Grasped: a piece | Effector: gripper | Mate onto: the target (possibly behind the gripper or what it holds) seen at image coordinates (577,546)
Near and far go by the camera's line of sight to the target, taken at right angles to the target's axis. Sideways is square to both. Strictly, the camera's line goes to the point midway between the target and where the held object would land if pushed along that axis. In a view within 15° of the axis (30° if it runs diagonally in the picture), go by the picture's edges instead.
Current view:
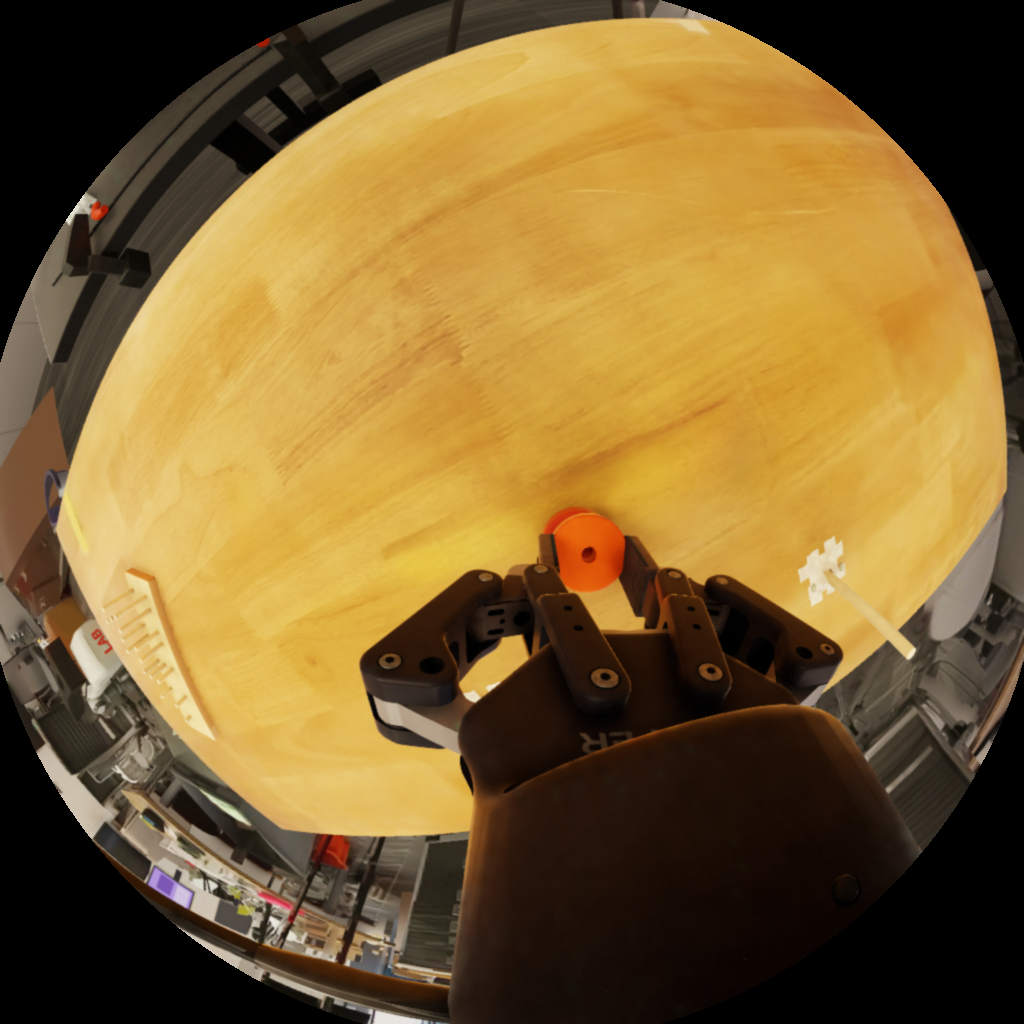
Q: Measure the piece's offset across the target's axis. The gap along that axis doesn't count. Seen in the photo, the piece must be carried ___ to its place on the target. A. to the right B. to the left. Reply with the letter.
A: B
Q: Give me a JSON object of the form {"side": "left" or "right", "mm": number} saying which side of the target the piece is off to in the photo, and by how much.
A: {"side": "right", "mm": 2.9}
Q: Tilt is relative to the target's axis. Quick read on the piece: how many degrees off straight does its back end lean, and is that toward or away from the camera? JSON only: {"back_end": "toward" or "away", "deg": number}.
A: {"back_end": "toward", "deg": 10}
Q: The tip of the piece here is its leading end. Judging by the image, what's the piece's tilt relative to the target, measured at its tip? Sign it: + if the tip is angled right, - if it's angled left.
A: -5°
